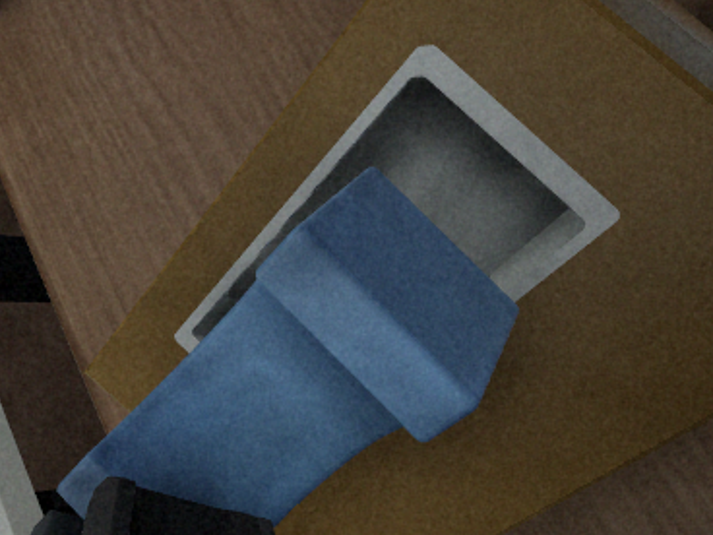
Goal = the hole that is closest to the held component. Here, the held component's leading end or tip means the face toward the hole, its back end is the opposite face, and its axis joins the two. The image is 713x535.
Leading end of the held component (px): x=305, y=364
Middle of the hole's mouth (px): x=357, y=287
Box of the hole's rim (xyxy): [186, 70, 596, 447]
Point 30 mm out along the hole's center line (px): x=302, y=370
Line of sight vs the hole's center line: 29.7°
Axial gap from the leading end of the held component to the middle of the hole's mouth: 21.3 mm

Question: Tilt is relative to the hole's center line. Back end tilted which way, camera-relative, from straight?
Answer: Toward the camera.

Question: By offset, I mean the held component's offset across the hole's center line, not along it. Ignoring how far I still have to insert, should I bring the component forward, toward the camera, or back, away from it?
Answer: I should bring it forward.

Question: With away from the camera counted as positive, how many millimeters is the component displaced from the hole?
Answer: 5.0 mm

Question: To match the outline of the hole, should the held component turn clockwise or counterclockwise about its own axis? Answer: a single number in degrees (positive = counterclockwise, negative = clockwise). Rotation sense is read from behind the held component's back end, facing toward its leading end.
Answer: 1.0
